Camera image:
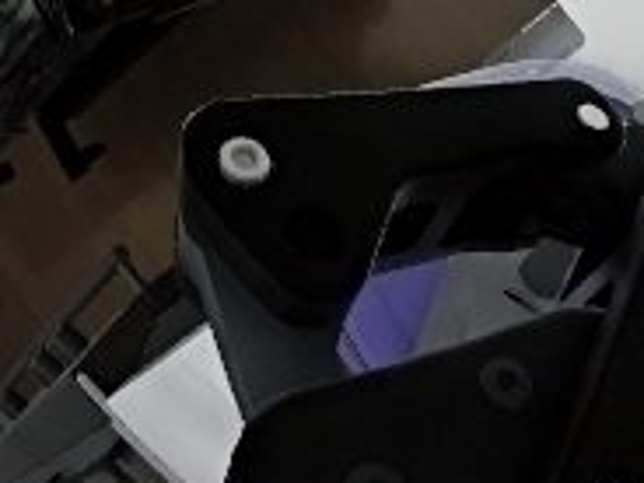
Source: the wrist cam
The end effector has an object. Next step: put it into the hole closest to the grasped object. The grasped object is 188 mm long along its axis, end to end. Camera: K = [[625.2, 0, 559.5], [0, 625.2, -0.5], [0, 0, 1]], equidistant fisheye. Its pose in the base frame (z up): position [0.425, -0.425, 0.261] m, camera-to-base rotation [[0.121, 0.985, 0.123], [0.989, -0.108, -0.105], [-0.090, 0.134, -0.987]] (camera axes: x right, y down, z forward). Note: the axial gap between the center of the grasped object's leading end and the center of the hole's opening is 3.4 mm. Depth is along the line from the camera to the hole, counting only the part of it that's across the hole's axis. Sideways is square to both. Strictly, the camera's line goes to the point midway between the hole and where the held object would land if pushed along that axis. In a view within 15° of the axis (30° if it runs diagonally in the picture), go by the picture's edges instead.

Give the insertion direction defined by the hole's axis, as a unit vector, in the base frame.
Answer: [0.70, -0.71, 0.00]
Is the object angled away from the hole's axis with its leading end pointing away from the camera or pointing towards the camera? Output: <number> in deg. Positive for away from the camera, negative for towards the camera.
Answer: 22
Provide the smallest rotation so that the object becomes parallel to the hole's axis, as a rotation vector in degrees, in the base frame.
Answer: [-15, -15, -6]
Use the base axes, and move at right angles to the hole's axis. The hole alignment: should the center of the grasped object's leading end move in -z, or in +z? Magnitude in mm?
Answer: 4.0 mm +z
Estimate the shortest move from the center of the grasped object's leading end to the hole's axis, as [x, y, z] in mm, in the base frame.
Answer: [1.1, 1.1, 4.0]
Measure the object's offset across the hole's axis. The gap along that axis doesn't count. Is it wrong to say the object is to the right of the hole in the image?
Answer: Yes
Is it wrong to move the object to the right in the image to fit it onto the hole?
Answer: No
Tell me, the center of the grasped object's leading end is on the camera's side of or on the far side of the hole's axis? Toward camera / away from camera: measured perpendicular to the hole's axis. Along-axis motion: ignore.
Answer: Far side
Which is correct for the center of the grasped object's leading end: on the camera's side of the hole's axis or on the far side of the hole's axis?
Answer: Far side
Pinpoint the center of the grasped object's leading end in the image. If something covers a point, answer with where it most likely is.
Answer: (538, 293)
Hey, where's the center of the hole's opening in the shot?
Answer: (533, 310)
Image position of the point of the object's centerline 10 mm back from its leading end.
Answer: (553, 280)
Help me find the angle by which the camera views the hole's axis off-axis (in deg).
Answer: 58
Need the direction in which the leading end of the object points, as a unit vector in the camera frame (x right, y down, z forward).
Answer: [-0.46, 0.73, 0.50]
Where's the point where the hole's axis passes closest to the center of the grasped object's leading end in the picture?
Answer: (540, 303)
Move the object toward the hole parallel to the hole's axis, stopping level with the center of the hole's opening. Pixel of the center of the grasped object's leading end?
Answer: (531, 300)
